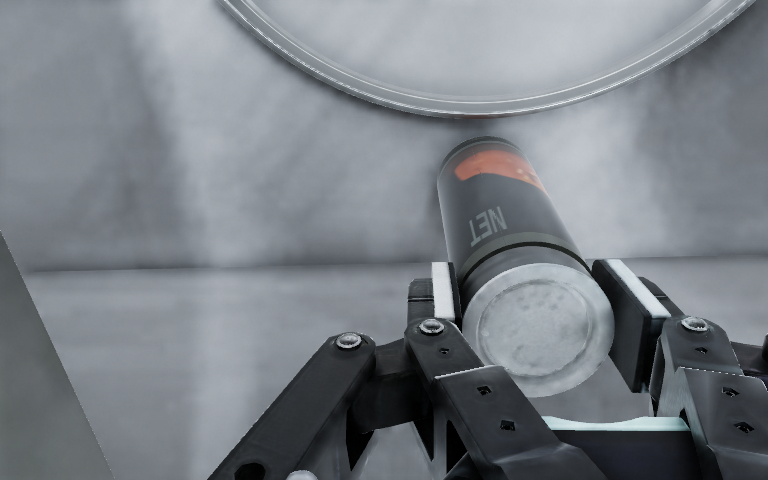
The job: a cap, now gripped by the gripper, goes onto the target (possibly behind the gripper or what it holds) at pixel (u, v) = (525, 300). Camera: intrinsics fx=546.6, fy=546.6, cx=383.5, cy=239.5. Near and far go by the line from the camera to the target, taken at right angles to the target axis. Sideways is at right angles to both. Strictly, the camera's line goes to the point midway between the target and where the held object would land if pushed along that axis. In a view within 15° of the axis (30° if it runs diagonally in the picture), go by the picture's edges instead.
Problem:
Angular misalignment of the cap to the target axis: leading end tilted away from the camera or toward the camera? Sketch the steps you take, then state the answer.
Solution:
Leading end at (526, 311)
10 mm back along its center line: (534, 329)
If it were straight, that would be at (534, 334)
The difference has a component of 4.4 px toward the camera
At about 2.84 px/mm, that's 4.4 / 2.84 = 1.5 mm
Its back end leans asin(1.5 / 10) = 9° that way, so its leading end points away from the camera
Answer: Away
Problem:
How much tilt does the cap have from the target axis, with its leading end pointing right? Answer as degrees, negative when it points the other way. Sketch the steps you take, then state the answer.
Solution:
Leading end at (526, 311)
10 mm back along its center line: (534, 329)
If it were straight, that would be at (534, 334)
The difference has a component of 1.9 px right
At about 3.77 px/mm, that's 1.9 / 3.77 = 0.5 mm
Its back end leans asin(0.5 / 10) = 3° that way, so its leading end points left
Answer: -3
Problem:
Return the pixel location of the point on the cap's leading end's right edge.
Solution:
(597, 290)
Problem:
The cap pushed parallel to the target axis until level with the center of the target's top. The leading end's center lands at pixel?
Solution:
(523, 302)
